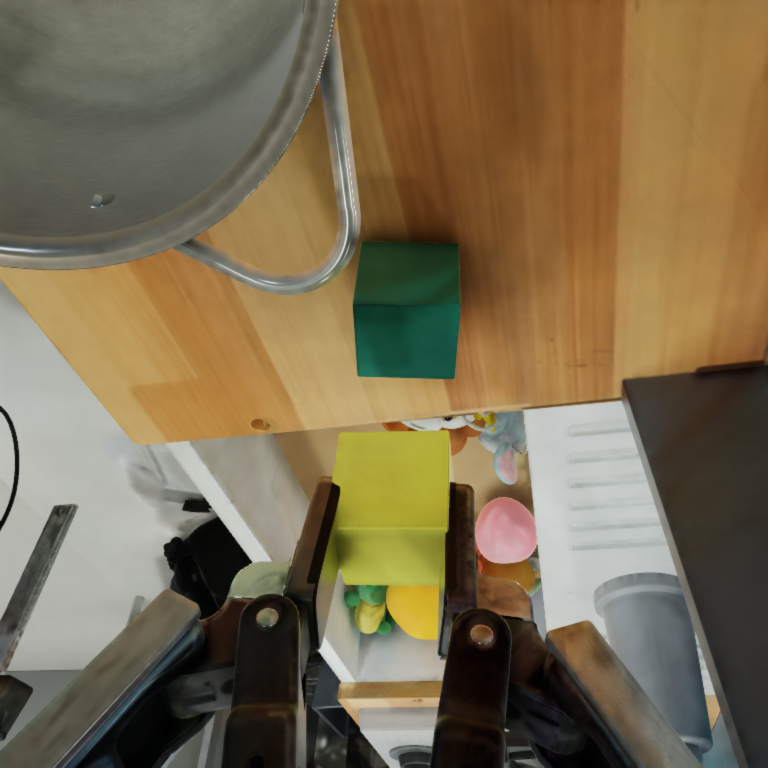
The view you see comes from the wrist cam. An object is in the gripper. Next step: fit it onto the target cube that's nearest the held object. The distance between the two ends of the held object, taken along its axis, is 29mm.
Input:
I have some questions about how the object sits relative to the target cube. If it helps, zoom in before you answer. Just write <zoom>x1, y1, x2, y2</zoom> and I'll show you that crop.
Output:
<zoom>220, 220, 650, 650</zoom>
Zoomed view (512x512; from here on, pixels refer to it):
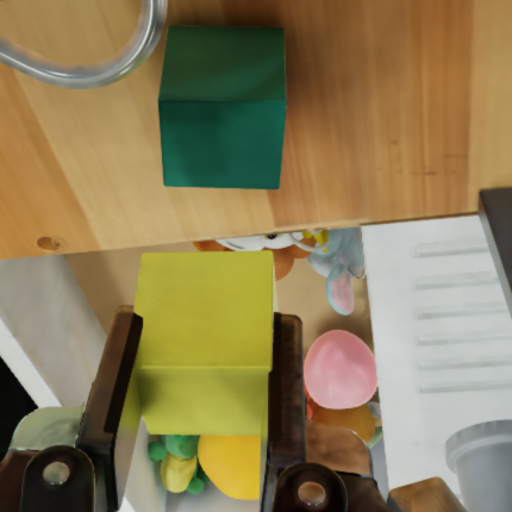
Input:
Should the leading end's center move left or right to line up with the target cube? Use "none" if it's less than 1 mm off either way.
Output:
none
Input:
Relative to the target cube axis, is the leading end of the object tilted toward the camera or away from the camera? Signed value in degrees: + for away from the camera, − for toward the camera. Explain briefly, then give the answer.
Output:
If it were straight, the object would be seen about 54° from end-on
It's seen about 54° from end-on
Its back end leans 54 - 54 = 0°
Answer: 0
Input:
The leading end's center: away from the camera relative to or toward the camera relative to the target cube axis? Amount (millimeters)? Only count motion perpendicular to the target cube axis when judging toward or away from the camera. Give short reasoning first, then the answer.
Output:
Leading end at (213, 289), target cube at (221, 147)
Gap along the axis ≈ 28.6 mm
Pushed straight on, it lands at (218, 198)
Its miss has a component of 50.5 px away from the camera
Scale that way ≈ 2.82 px/mm
Offset = 50.5 / 2.82 = 17.9 mm
Answer: Away, 17.9 mm
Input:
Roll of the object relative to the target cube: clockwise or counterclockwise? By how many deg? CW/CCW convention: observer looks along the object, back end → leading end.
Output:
Counterclockwise, 6°
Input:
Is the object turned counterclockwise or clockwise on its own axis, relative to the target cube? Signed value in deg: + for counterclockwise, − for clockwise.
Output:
6
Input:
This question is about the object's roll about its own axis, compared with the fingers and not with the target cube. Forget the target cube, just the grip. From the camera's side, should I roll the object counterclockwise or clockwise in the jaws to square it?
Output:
clockwise
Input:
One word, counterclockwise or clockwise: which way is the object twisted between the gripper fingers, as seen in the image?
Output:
counterclockwise
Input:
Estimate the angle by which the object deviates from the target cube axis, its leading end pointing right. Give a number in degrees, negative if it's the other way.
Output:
1
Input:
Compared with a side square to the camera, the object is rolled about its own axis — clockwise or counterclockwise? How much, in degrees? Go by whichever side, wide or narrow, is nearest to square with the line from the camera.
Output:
Counterclockwise, 9°
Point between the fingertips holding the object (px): (207, 332)
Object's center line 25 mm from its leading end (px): (206, 386)
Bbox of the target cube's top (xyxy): [156, 98, 287, 191]
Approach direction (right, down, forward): [0.06, -0.73, 0.68]
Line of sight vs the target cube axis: 44°
